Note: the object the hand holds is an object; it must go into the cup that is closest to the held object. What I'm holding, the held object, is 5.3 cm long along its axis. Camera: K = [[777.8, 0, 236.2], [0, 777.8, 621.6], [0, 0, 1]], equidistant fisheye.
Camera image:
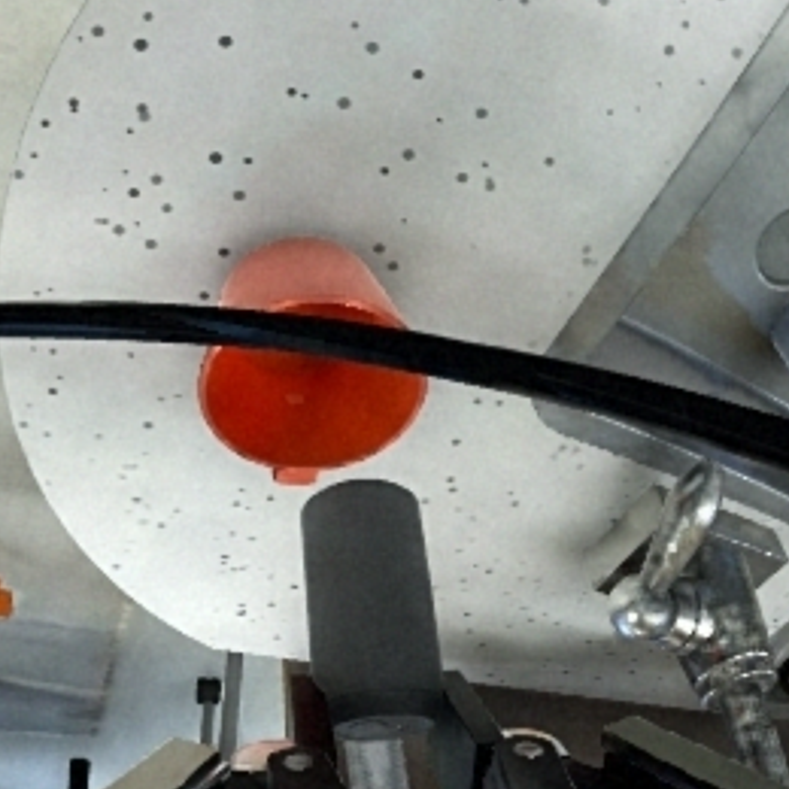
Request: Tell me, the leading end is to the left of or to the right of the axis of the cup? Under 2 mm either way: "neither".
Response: Right
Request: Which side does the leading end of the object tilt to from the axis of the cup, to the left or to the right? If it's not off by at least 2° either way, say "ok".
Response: Right
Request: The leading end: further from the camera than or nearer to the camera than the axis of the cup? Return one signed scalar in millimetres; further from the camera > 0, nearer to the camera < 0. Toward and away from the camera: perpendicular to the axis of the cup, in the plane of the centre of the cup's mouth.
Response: +11.6
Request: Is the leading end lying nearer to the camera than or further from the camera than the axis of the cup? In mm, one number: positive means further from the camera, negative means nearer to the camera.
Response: +11.6
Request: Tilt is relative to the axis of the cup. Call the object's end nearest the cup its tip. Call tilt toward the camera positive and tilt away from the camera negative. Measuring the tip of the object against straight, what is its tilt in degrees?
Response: +10.4°
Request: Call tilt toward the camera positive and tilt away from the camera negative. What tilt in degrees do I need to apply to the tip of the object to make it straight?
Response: -10.4°
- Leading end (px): x=359, y=505
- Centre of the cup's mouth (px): x=314, y=392
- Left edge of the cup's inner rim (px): x=208, y=412
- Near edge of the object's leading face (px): x=354, y=474
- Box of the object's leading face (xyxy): [300, 473, 416, 533]
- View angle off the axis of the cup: 40.4°
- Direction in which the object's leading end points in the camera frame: [-0.03, -0.92, 0.38]
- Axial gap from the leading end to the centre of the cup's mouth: 28.9 mm
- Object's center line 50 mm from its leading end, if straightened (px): x=390, y=697
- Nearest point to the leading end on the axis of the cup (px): x=327, y=476
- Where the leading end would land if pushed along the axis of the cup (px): x=343, y=422
